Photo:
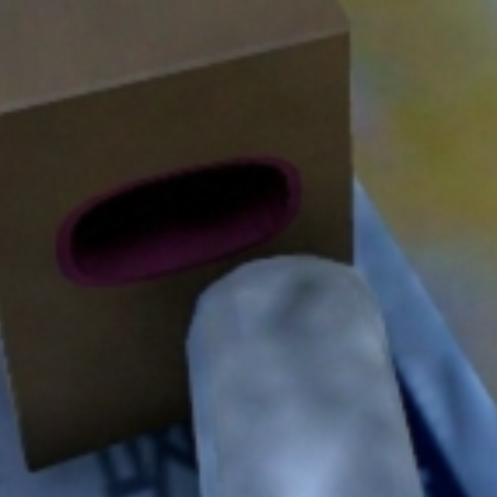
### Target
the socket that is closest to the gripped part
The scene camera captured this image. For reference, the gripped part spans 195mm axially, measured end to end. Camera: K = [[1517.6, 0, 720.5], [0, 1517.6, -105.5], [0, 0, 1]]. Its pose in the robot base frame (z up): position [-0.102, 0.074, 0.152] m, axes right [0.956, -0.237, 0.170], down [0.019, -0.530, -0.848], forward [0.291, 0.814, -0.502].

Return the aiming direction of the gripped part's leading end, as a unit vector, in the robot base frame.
[-0.11, 0.99, 0.14]
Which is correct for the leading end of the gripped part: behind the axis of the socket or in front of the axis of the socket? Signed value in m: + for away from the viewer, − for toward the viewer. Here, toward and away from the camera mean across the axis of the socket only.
0.0066
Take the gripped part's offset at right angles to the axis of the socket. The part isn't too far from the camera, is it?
Yes, it is.
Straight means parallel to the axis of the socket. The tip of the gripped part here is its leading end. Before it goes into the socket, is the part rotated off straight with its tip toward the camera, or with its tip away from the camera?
It's rotated with its tip toward the camera.
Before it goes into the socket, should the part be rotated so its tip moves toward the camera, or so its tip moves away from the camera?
It should be rotated so its tip moves away from the camera.
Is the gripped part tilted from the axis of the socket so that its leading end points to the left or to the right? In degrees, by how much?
12 deg right
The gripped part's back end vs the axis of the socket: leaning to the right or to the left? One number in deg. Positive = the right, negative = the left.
-12
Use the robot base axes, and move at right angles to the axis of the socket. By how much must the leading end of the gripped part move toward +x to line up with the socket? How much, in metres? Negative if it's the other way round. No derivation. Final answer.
-0.0063
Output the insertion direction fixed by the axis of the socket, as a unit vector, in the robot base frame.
[-0.29, 0.96, 0.00]
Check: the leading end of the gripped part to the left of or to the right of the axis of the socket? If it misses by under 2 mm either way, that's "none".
right
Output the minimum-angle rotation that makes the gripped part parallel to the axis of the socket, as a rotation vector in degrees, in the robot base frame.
[-8, -2, 11]
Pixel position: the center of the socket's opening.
(183, 220)
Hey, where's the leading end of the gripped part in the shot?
(277, 264)
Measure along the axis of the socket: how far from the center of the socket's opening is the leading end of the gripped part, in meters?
0.0019 m
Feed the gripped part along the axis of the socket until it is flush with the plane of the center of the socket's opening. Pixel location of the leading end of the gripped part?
(269, 247)
